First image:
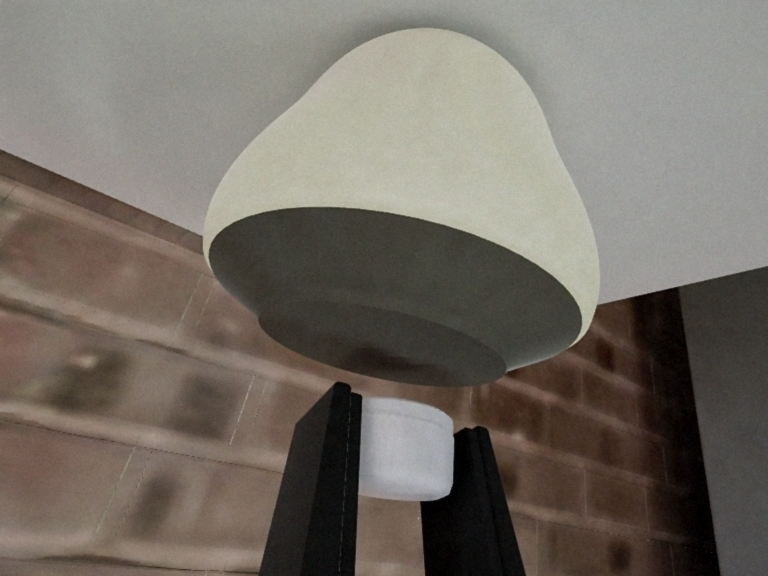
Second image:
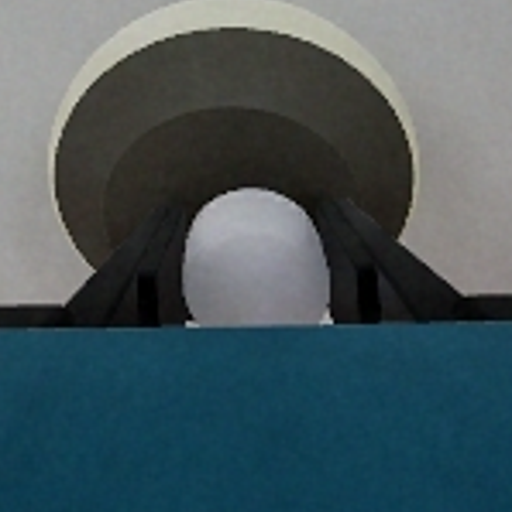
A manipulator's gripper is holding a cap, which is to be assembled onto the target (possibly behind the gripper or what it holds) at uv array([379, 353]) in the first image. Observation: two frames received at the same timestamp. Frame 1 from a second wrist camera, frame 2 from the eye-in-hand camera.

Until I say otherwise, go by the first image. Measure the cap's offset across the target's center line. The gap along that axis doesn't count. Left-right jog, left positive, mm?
7.1 mm

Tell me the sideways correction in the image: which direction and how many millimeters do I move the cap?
Left, 7.1 mm

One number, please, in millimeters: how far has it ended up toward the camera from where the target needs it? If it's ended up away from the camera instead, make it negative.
+1.8 mm

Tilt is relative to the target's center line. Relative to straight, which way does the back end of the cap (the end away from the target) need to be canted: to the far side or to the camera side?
Far side

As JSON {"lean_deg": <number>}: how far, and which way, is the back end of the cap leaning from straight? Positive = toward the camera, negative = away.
{"lean_deg": 10.6}

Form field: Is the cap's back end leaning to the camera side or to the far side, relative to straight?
The back end leans 10.6° to the camera side.

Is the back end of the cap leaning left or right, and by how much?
Right, 5.1°

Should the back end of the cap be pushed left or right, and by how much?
Left, 5.1°
